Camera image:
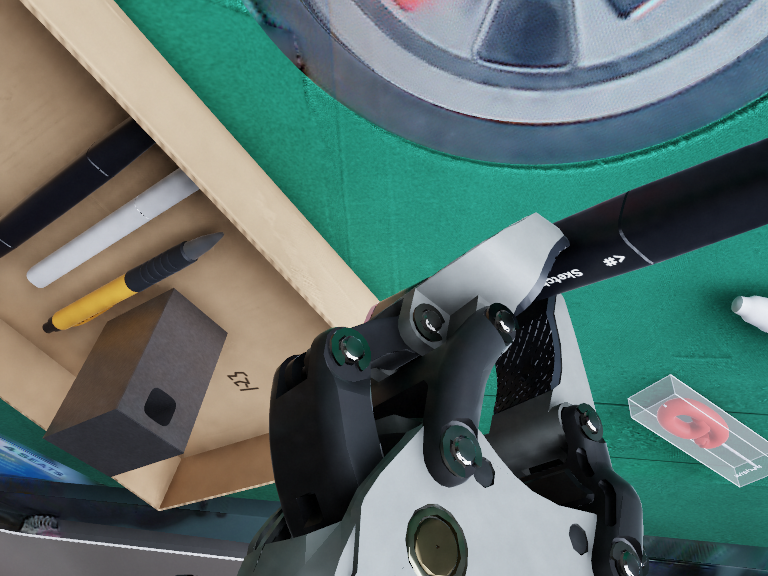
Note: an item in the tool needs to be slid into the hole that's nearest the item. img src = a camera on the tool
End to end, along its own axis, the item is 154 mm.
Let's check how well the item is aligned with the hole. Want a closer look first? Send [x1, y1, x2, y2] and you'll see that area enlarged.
[100, 160, 510, 570]
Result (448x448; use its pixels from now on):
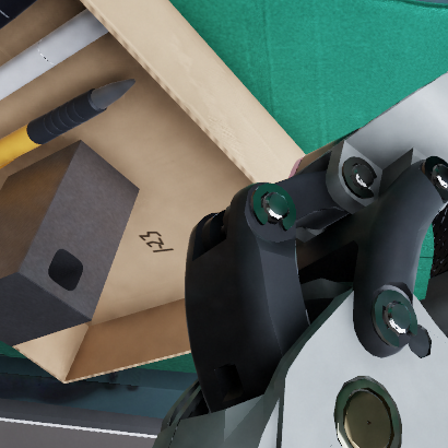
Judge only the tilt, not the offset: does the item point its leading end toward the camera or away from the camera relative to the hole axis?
away
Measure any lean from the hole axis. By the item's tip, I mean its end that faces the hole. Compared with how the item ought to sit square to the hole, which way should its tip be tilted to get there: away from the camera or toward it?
Toward it
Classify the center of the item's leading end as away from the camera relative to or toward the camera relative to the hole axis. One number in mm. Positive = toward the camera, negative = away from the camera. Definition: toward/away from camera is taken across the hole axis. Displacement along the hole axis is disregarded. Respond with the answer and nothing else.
-0.8
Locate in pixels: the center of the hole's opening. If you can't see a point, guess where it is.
(66, 269)
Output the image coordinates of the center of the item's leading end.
(304, 179)
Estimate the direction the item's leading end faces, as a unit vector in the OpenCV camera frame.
[-0.52, 0.24, 0.82]
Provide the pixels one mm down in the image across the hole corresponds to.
2.3
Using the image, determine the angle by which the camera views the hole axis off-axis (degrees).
41
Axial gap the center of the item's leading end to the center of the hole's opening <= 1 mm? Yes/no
no
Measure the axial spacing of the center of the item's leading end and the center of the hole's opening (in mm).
125.3
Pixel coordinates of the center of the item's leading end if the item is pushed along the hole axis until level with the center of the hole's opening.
(67, 269)
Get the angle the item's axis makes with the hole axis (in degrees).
27
